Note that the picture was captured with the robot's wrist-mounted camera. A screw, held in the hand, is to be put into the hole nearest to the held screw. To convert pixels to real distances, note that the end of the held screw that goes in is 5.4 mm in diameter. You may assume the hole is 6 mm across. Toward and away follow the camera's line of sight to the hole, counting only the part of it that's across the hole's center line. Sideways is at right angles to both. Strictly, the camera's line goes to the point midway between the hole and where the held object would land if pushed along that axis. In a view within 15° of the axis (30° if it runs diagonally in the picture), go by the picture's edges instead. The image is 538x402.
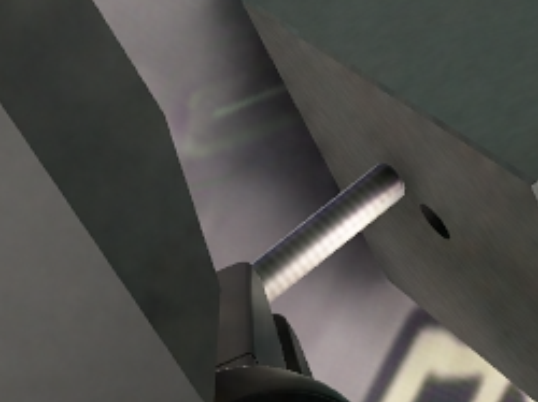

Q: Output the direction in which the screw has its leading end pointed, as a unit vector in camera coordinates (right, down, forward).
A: [0.77, -0.56, 0.30]
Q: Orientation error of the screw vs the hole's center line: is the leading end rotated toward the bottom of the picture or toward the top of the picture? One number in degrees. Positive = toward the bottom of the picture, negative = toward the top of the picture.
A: 0.6
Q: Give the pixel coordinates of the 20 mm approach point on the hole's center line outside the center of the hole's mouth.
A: (323, 315)
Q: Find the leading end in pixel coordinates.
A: (395, 176)
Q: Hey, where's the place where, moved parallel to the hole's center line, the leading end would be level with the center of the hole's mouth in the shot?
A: (403, 169)
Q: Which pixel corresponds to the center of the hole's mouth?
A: (435, 221)
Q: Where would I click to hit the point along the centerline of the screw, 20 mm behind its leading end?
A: (278, 268)
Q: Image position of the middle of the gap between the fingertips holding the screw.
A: (224, 306)
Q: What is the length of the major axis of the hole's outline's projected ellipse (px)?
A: 45 px
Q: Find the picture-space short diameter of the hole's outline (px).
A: 11 px
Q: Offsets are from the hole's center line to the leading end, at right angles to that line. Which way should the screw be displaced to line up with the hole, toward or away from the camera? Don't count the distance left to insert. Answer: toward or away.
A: away
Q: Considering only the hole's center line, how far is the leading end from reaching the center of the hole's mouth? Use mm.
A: 1.4 mm
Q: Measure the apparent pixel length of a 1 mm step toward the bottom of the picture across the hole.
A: 7.4
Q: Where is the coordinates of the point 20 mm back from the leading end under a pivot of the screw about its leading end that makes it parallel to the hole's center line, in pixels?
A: (279, 269)
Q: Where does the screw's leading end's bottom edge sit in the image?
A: (407, 192)
